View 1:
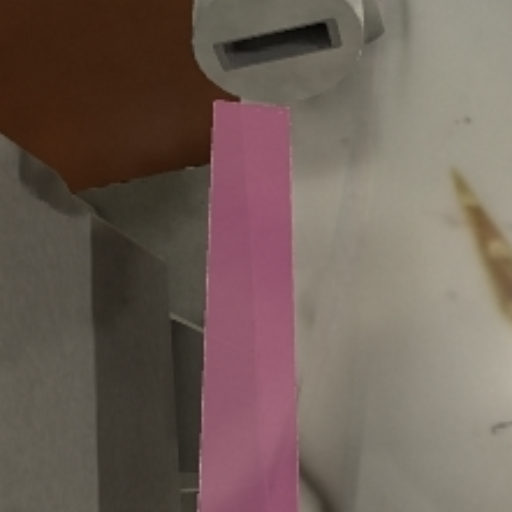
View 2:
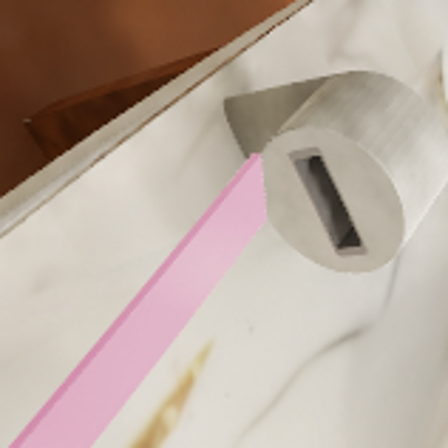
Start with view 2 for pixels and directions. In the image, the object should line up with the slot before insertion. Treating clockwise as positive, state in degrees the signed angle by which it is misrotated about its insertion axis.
+25.9°

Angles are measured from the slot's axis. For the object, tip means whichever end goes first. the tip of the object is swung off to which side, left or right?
left

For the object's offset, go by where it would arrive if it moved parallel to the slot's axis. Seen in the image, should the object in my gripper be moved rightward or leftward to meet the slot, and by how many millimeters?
Rightward, 14.8 mm

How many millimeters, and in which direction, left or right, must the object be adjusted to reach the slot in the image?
14.8 mm, right

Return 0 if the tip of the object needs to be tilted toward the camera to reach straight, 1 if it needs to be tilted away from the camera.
0

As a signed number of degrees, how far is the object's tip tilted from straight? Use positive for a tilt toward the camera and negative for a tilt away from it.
-2.2°

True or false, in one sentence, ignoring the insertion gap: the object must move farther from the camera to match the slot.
False, it must not move farther from the camera.
